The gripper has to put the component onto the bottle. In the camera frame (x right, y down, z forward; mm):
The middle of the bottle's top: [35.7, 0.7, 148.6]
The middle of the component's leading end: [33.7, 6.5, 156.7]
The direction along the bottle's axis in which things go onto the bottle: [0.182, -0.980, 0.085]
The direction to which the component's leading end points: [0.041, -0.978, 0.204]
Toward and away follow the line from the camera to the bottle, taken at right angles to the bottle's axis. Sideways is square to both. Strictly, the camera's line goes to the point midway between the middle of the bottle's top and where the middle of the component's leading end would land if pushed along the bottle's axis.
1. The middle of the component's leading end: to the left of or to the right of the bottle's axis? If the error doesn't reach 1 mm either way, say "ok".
Left
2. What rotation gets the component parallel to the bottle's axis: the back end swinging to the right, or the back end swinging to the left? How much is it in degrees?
9 degrees left
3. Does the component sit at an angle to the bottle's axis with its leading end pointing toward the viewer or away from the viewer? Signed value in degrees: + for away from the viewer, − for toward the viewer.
5
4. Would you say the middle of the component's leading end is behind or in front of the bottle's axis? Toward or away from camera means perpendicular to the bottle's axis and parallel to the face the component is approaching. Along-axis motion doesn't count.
Behind
